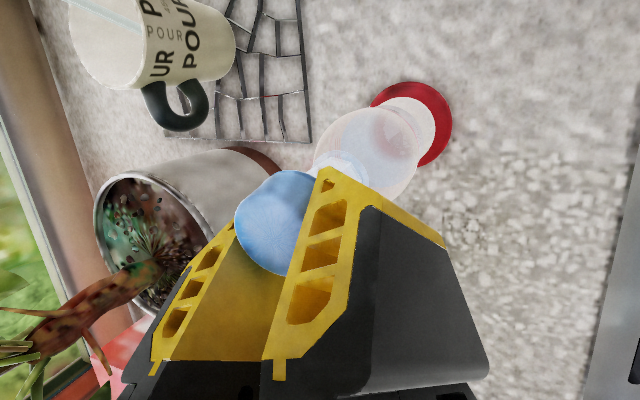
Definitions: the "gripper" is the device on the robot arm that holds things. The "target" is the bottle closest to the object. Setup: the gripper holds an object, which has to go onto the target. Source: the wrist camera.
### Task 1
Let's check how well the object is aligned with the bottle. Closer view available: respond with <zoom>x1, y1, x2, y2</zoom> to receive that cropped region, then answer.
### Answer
<zoom>240, 90, 450, 300</zoom>
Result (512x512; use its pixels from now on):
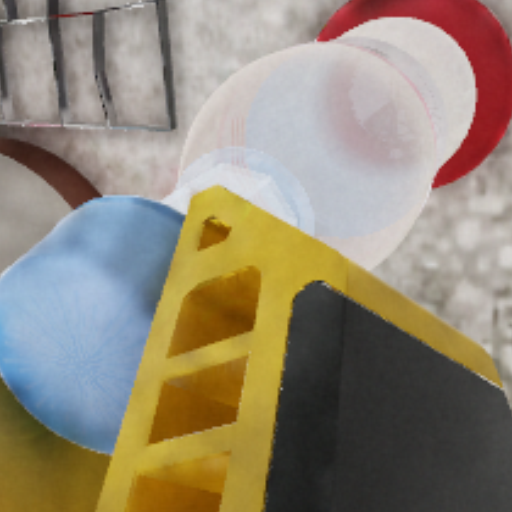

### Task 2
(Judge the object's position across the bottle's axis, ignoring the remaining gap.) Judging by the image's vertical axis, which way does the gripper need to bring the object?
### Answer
Down

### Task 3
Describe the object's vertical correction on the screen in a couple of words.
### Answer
Move it down

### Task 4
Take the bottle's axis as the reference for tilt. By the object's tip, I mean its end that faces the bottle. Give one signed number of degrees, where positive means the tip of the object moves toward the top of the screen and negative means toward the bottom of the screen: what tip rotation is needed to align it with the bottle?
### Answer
-9

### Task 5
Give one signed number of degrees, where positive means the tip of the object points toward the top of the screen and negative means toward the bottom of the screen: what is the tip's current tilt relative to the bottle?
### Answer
9
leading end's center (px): (146, 293)
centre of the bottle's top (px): (206, 250)
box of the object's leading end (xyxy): [52, 192, 249, 384]
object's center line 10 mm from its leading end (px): (113, 329)
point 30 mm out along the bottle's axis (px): (133, 308)
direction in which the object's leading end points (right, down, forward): [0.40, -0.47, 0.79]
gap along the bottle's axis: 35.0 mm
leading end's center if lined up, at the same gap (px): (118, 320)
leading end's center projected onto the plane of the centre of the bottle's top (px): (231, 227)
